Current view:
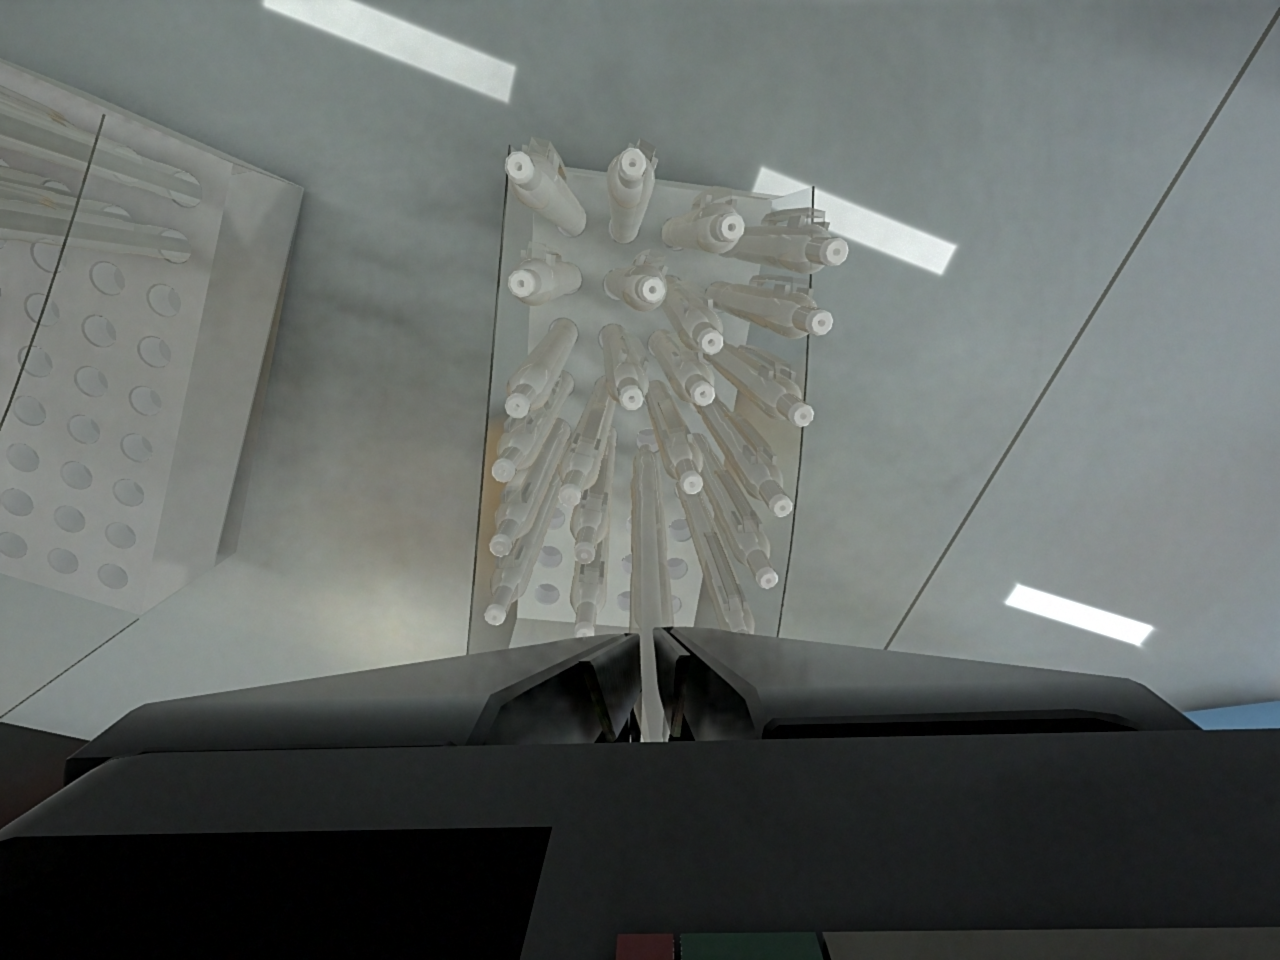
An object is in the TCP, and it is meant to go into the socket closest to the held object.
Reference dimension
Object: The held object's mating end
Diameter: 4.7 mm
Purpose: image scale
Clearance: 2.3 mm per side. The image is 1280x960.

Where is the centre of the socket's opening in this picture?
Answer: (649, 441)

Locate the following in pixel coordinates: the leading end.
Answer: (645, 448)

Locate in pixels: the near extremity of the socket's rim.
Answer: (648, 429)

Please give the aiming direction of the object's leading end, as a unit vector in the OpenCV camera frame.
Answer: [0.00, -0.39, 0.92]

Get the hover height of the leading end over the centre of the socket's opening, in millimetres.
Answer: 2.3

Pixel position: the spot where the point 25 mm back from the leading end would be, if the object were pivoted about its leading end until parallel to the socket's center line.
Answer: (647, 473)

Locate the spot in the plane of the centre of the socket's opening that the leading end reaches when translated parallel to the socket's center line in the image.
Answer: (645, 446)

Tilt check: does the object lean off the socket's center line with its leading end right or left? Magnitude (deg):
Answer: 1° right

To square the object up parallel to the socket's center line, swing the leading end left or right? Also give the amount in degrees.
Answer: 1° left

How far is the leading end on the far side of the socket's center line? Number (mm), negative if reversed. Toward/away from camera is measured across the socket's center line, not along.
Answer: 1.7
